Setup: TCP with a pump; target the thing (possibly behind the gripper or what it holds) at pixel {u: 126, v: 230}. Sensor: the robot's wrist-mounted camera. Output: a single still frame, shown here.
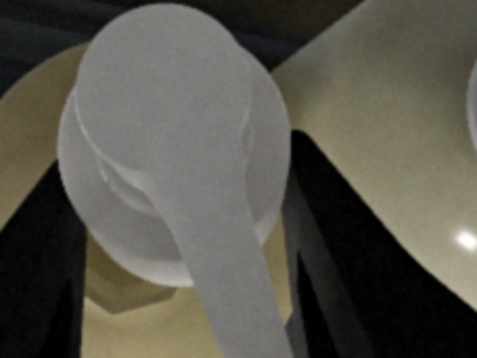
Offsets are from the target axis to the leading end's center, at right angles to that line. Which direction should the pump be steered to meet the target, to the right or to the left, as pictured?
It should be steered to the left.
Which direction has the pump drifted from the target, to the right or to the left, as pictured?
It has drifted to the right.
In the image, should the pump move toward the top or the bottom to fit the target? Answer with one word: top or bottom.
bottom
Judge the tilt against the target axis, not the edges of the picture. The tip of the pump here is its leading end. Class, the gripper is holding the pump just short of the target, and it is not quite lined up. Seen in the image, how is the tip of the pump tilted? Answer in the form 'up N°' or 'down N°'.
down 13°
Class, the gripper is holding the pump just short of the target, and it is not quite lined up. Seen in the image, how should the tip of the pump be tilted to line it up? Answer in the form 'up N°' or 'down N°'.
up 13°
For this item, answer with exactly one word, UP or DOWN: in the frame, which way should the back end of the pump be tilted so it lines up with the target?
DOWN
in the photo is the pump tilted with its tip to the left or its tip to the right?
right
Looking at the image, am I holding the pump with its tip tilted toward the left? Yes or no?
No
